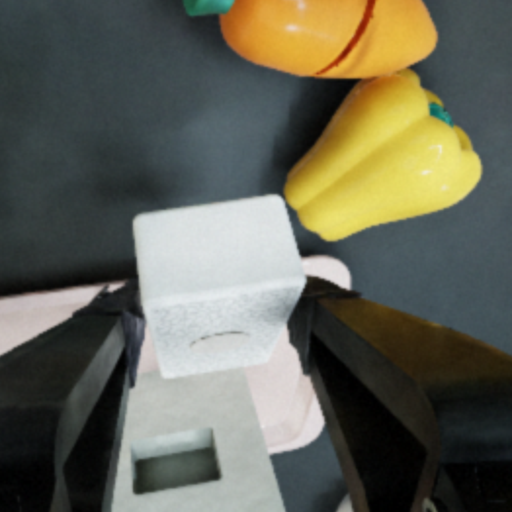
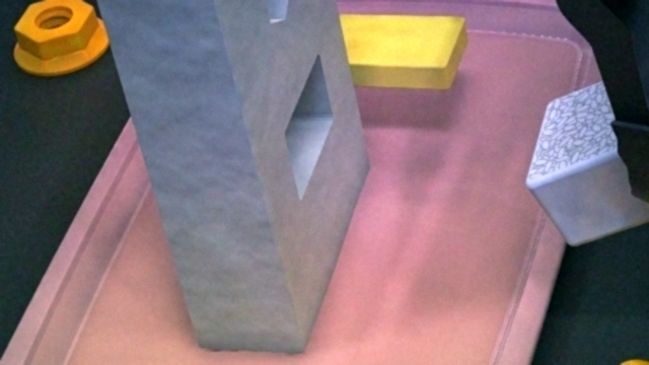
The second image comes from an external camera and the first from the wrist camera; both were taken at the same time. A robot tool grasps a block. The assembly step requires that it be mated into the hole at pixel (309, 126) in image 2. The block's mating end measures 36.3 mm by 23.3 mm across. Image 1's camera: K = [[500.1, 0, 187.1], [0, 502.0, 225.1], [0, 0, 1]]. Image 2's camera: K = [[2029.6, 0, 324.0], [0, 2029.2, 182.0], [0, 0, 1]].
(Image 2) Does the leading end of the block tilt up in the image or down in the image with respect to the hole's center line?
down
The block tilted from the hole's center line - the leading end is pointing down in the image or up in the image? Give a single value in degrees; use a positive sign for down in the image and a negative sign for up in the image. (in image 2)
+20
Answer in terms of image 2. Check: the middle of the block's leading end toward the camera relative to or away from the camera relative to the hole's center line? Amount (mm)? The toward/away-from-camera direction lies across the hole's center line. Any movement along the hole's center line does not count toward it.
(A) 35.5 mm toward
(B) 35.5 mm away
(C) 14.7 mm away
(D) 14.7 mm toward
D
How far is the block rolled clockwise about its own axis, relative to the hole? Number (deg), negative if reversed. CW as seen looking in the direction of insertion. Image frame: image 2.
+1
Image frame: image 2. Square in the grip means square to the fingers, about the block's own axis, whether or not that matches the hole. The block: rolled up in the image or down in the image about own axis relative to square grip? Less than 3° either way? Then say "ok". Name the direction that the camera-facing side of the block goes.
down
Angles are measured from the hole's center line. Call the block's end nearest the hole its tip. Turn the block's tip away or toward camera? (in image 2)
toward
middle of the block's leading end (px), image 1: [210, 338]
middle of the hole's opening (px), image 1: [174, 459]
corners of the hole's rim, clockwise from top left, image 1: [130, 440], [212, 426], [222, 479], [132, 495]
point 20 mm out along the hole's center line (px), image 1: [170, 433]
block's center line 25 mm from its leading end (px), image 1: [211, 314]
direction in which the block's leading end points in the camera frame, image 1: [0.03, 0.48, 0.87]
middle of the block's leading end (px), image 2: [556, 175]
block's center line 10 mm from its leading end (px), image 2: [589, 163]
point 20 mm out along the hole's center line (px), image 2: [378, 127]
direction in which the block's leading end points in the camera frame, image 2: [-0.80, 0.32, 0.52]
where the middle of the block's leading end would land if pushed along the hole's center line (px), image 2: [292, 168]
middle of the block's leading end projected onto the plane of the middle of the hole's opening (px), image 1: [217, 452]
